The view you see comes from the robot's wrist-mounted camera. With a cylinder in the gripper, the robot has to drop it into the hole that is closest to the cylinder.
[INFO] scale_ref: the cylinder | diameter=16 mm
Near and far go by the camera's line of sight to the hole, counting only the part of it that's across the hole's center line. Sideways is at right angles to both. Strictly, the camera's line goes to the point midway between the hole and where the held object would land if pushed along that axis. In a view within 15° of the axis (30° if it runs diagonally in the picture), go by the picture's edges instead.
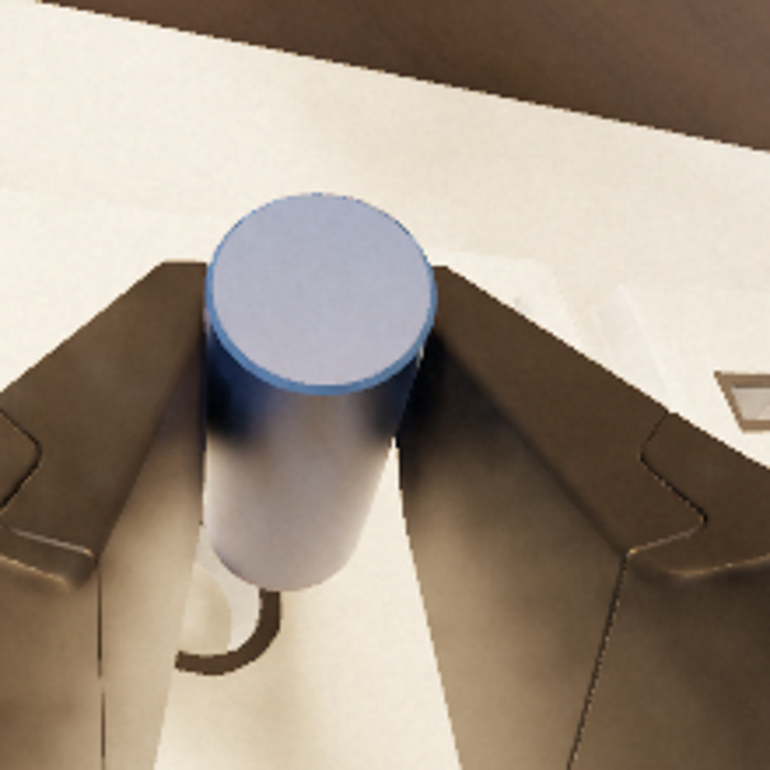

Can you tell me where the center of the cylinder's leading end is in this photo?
[283, 518]
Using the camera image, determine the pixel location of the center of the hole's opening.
[194, 585]
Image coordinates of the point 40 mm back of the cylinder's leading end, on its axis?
[312, 344]
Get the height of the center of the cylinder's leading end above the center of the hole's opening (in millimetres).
18.3 mm
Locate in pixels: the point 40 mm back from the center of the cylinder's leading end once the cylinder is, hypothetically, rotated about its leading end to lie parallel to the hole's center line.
[510, 292]
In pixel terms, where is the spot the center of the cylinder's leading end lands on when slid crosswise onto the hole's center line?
[270, 513]
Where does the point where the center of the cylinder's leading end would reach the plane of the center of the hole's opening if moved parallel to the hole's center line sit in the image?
[207, 589]
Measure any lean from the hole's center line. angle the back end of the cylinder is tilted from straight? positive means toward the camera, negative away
+24°
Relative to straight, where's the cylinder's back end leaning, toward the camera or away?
It's leaning toward the camera.
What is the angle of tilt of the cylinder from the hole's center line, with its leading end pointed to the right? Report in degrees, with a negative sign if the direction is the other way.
11
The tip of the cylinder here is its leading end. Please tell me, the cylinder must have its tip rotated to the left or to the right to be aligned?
To the left.
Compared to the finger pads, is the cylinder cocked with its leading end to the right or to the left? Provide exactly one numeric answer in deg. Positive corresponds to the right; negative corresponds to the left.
0
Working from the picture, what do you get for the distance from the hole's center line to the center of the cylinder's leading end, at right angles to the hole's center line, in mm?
1.6 mm
